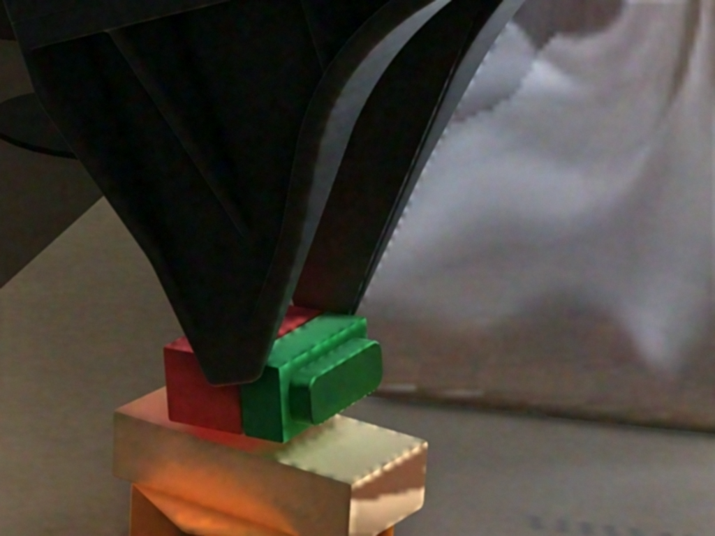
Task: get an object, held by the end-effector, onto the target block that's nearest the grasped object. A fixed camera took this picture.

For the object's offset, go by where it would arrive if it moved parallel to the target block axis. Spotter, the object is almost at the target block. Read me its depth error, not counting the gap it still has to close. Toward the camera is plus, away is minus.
+0.9 mm
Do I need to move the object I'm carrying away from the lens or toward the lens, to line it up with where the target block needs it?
I need to move it away from the lens.
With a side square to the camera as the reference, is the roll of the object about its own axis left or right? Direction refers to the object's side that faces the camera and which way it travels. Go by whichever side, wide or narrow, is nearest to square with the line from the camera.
Left
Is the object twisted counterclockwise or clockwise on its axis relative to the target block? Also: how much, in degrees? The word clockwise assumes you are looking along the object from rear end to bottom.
0°
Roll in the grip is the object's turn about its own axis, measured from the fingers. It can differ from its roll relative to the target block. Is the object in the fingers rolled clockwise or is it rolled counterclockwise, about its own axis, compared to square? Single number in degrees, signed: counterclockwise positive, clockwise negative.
0
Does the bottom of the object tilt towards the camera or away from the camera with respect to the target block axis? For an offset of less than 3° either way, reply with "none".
none
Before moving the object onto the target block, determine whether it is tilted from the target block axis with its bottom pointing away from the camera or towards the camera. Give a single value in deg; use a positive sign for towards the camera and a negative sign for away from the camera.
0
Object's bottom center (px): (270, 406)
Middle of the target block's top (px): (269, 424)
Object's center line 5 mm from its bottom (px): (268, 382)
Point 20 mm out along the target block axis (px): (274, 330)
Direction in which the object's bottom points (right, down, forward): [0.05, 0.95, 0.32]
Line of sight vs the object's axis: 68°
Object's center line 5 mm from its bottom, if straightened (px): (271, 382)
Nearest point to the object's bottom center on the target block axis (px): (270, 404)
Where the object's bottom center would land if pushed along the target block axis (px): (269, 425)
